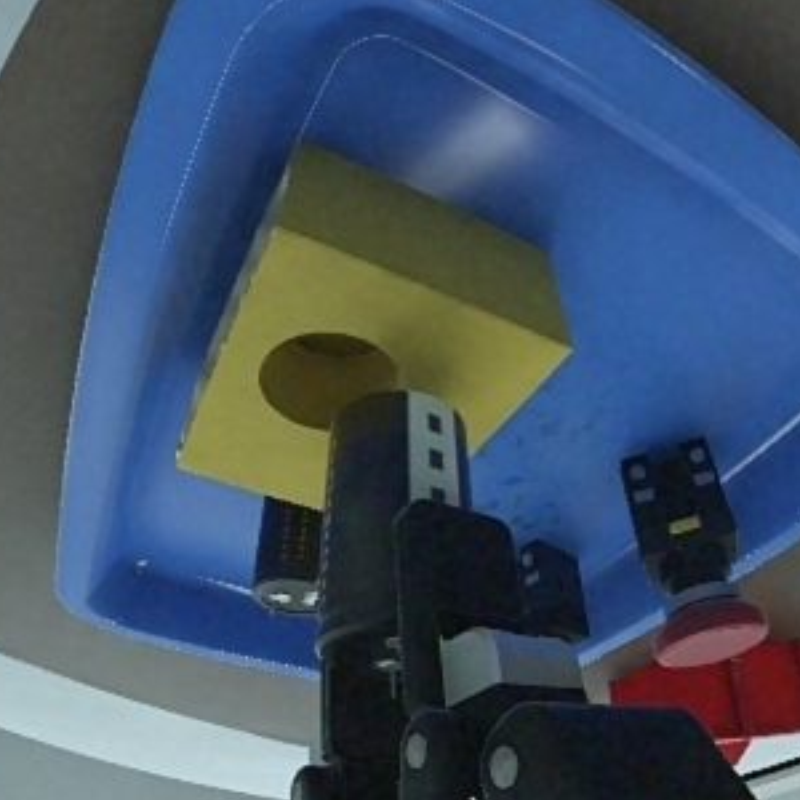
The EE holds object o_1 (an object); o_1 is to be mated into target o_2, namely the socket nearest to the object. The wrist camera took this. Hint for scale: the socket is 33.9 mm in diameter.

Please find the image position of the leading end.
[398, 433]

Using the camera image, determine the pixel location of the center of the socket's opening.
[330, 385]

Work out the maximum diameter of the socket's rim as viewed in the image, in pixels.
145

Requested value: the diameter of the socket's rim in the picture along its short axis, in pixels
98

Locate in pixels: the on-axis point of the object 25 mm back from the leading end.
[398, 530]

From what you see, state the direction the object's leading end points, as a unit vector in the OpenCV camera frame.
[-0.03, -0.72, 0.69]

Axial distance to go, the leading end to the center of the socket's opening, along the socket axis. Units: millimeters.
12.3 mm

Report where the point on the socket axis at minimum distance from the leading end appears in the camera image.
[326, 426]

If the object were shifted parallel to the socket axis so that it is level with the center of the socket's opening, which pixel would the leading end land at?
[398, 392]

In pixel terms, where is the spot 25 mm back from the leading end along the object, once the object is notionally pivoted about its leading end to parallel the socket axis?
[397, 530]

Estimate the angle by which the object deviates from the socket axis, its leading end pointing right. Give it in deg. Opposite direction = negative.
-0.4
